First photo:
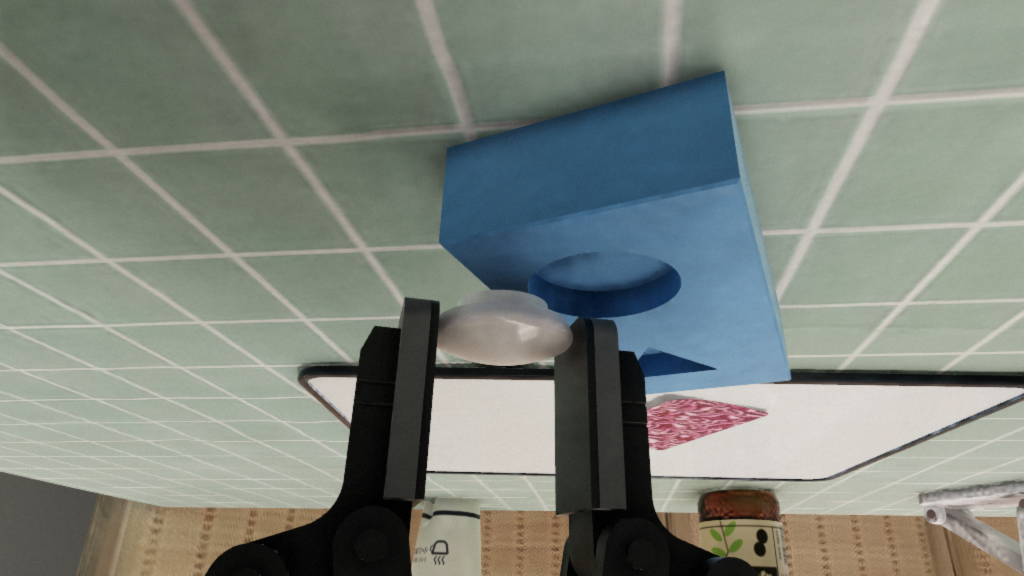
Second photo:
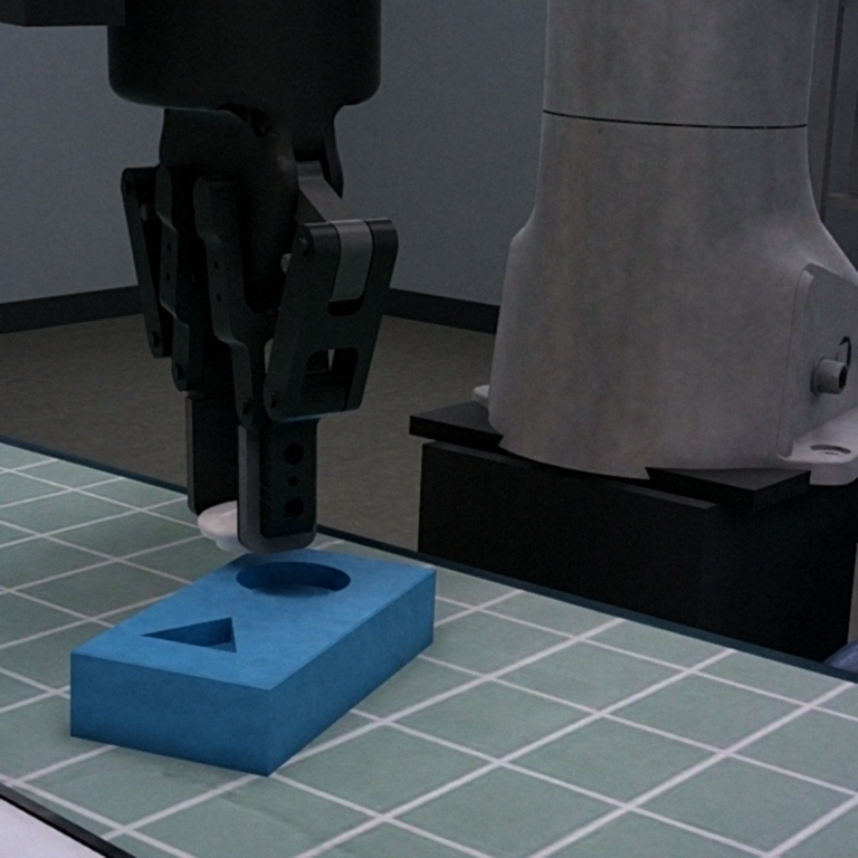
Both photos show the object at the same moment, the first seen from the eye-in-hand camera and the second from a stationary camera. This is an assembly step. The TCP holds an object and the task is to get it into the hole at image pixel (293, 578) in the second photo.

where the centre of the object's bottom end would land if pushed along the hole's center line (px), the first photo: [503, 284]
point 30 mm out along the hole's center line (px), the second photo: [296, 477]
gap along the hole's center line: 5 mm
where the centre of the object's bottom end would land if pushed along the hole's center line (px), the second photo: [248, 560]
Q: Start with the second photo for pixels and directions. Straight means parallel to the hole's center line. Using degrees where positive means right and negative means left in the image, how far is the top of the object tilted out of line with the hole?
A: -2°
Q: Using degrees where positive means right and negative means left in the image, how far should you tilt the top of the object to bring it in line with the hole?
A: 2°
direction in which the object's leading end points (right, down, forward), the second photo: [-0.01, 0.96, 0.27]
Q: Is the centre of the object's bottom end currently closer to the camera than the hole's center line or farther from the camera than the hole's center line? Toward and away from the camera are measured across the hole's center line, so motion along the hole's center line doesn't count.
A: farther
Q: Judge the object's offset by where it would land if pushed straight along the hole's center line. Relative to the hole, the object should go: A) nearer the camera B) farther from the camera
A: A
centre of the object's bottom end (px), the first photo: [502, 306]
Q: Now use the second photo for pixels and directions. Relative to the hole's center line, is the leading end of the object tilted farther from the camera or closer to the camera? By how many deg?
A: 2 degrees farther
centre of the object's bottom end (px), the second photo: [248, 542]
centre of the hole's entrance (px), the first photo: [603, 288]
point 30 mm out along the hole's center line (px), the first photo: [608, 425]
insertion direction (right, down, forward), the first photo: [0.03, -0.90, 0.43]
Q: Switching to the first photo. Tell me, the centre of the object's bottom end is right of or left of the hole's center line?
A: left
